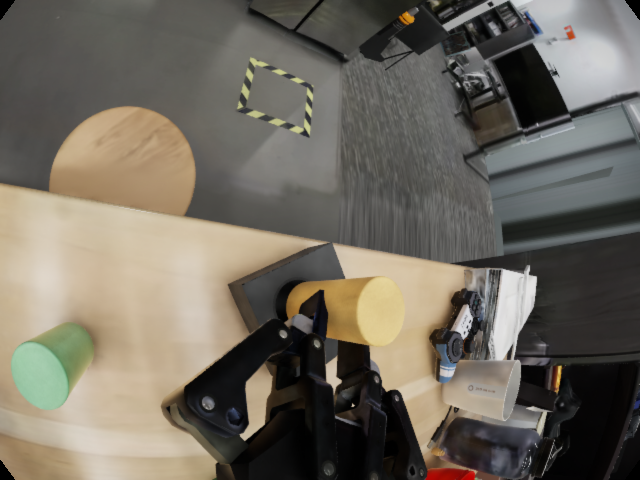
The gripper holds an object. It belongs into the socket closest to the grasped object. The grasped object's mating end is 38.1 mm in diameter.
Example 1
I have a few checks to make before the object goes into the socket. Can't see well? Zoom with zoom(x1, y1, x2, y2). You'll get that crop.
zoom(260, 220, 420, 380)
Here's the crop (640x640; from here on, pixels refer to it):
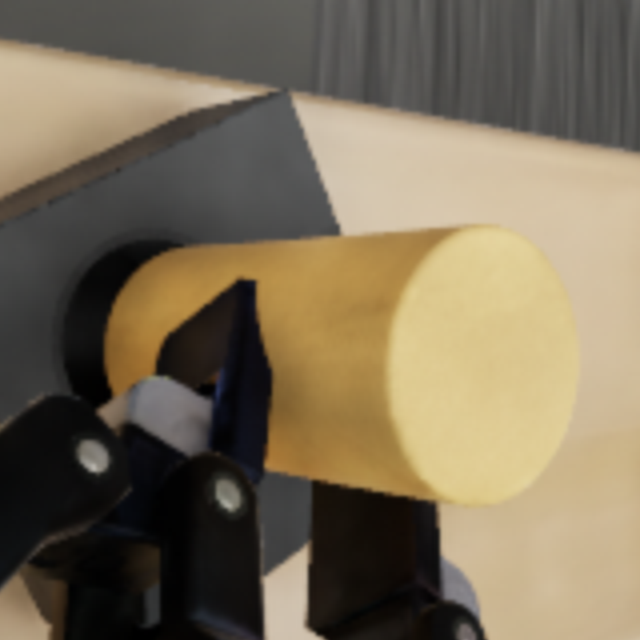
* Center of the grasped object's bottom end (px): (192, 347)
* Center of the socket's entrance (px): (155, 341)
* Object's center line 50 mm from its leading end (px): (374, 362)
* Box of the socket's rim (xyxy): [61, 239, 240, 442]
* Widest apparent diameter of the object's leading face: 201 px
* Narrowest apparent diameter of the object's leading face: 171 px
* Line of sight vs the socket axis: 31°
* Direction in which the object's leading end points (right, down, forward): [-0.57, 0.16, 0.80]
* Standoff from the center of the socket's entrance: 6.6 mm
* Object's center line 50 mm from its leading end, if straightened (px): (374, 366)
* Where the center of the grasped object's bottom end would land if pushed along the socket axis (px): (174, 345)
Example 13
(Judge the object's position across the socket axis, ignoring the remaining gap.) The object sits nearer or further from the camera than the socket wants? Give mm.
Further, 4.3 mm.
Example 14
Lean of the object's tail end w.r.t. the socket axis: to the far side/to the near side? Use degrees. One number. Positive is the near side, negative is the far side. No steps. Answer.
0
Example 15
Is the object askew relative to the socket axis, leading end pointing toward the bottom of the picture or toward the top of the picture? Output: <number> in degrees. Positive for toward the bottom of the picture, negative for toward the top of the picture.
1
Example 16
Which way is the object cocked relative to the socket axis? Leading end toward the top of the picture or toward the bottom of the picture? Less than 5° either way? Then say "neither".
neither
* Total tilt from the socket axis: 1°
